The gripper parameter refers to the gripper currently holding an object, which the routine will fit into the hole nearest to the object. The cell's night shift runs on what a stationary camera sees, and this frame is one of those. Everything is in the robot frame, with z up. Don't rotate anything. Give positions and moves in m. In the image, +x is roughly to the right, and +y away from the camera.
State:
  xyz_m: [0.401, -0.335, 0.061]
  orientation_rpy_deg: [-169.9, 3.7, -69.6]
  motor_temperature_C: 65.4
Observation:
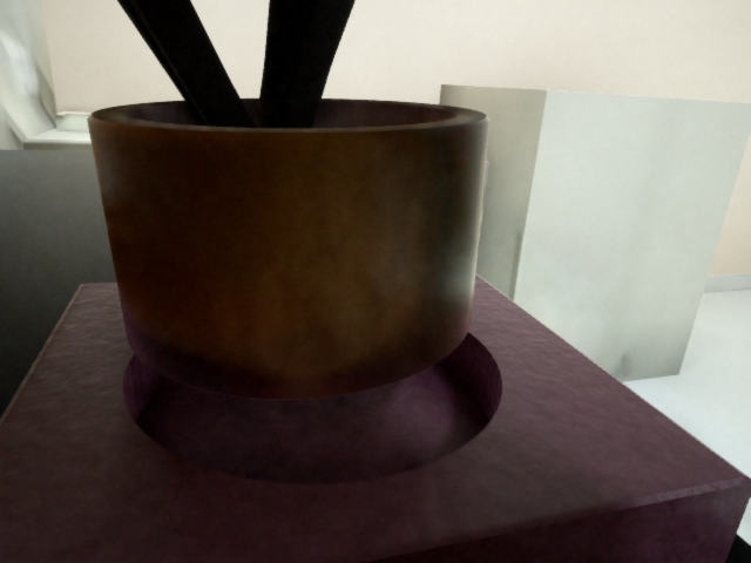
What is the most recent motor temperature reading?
65.4 C
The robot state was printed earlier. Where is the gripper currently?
[0.401, -0.335, 0.061]
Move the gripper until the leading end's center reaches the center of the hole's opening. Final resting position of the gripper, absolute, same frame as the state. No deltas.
[0.404, -0.349, 0.054]
